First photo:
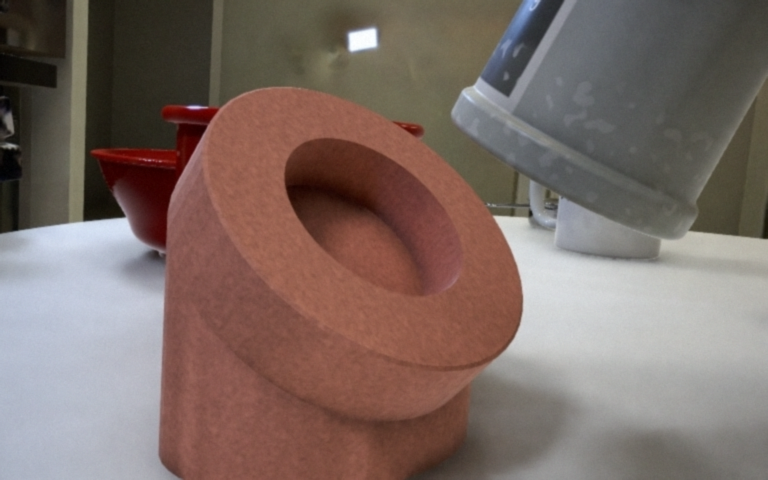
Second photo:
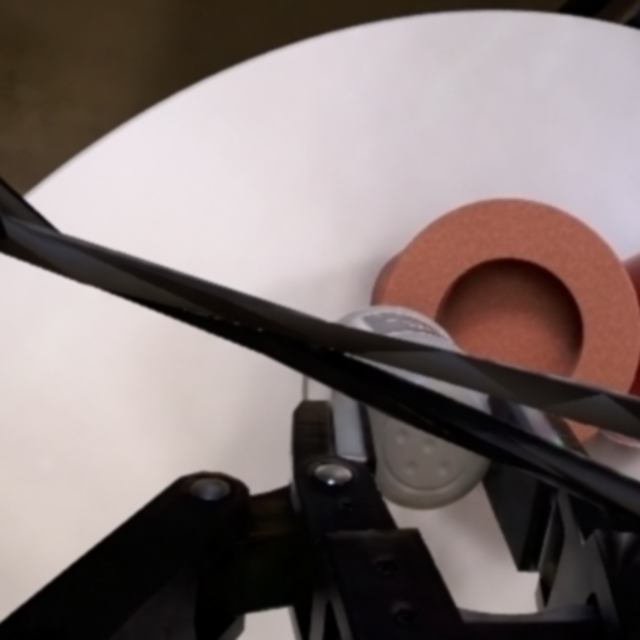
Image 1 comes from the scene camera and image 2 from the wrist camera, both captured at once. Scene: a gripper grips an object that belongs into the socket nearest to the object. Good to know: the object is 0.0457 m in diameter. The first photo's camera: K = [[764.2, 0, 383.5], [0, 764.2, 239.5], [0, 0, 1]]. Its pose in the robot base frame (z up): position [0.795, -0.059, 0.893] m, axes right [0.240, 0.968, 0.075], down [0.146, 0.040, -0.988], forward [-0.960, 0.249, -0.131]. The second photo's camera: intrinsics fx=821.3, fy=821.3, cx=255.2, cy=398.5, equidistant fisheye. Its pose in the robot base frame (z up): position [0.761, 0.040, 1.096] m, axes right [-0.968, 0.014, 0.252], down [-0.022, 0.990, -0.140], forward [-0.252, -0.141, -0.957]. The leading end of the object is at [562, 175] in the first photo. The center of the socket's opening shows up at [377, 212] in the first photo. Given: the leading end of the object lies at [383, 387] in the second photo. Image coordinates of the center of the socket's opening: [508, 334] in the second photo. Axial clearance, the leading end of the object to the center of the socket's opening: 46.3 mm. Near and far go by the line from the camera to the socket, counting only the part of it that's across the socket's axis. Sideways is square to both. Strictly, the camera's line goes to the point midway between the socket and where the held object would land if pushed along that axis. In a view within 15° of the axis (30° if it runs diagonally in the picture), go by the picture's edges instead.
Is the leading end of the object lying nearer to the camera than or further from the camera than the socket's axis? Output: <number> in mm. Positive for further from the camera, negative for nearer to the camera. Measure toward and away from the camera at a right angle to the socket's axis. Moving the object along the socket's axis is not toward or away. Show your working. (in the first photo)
Leading end at [562, 175], socket at [377, 212]
Gap along the axis ≈ 46.3 mm
Pushed straight in, it lands at [419, 324]
Its miss has a component of 57.2 px nearer to the camera
Scale that way ≈ 2.57 px/mm
Offset = 57.2 / 2.57 = 22.3 mm
So: -22.3
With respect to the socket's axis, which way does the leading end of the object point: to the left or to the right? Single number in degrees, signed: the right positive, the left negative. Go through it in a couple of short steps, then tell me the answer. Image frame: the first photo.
Leading end at [562, 175]
30 mm back along its center line: [653, 18]
If it were straight, that would be at [689, 44]
The difference has a component of 41.1 px to the left
At about 6.23 px/mm, that's 41.1 / 6.23 = 6.6 mm
Its back end leans asin(6.6 / 30) = 13° that way, so its leading end points to the right
So: 13
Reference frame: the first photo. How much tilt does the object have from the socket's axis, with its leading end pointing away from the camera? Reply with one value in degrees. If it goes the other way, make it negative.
-16
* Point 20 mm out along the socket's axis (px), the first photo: [424, 153]
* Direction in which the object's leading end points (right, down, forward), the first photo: [-0.43, 0.85, 0.31]
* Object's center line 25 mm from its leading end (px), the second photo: [395, 402]
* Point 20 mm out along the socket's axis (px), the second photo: [503, 343]
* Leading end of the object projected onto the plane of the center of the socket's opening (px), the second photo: [414, 358]
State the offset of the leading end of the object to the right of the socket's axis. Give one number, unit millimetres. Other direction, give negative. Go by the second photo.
-30.7
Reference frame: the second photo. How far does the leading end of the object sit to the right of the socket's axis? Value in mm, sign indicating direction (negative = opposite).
-30.7
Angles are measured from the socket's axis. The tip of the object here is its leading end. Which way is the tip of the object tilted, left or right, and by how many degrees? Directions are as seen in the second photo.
Left, 20 degrees
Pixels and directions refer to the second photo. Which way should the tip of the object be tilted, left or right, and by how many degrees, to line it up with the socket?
Right, 20 degrees
